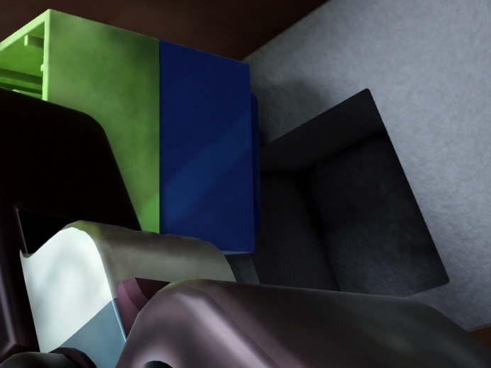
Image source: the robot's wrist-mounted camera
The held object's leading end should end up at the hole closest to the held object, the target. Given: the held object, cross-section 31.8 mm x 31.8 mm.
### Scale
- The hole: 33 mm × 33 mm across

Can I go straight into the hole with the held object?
Not yet. Swing the held object's tail end 5 deg down in the image and 8 deg toward the camera, pivoting on its leading end. Roll it 16 deg counterclockwise, as seen from its tail end. Shift the held object 7.9 mm down in the image and 20.1 mm toward the camera. Then guide it straight in.
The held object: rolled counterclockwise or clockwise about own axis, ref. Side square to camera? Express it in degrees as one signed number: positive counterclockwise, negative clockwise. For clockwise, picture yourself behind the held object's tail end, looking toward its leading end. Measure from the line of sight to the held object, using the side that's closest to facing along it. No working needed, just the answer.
14
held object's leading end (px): (209,172)
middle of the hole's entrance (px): (321,218)
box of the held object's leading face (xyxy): [165, 86, 263, 248]
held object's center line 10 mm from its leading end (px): (167,166)
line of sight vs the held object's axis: 49 deg
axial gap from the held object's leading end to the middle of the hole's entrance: 5.7 mm
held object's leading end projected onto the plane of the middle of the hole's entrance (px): (228,173)
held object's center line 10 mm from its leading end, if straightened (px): (172,171)
